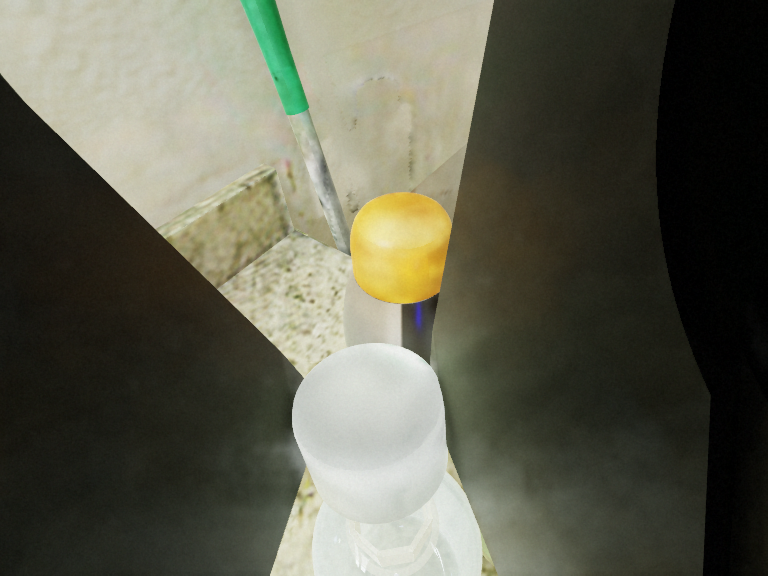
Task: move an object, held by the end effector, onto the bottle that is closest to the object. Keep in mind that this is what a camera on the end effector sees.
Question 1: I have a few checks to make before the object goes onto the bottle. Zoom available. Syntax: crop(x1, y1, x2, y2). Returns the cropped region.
crop(200, 306, 470, 576)
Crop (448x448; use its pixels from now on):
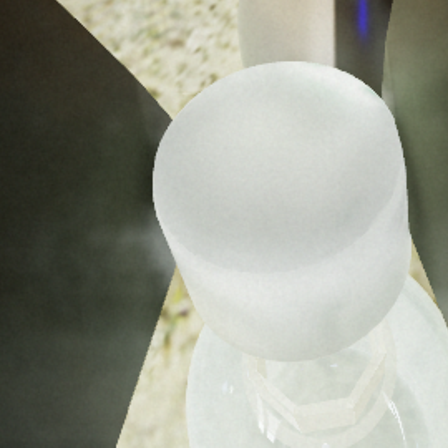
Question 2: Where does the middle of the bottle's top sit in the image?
(313, 332)
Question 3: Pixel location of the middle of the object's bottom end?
(297, 240)
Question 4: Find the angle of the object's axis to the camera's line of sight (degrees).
31°
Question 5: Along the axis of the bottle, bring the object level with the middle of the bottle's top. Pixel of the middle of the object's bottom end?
(312, 313)
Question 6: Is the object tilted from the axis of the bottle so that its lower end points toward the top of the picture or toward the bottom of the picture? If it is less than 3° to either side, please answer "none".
Down
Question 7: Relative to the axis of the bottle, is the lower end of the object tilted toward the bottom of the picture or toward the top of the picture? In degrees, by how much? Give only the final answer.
Down, 10°
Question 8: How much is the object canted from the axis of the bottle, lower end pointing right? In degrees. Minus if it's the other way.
3
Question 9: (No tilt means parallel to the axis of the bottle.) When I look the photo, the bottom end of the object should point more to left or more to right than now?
left
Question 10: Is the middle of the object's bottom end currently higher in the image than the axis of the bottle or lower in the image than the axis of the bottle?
Higher
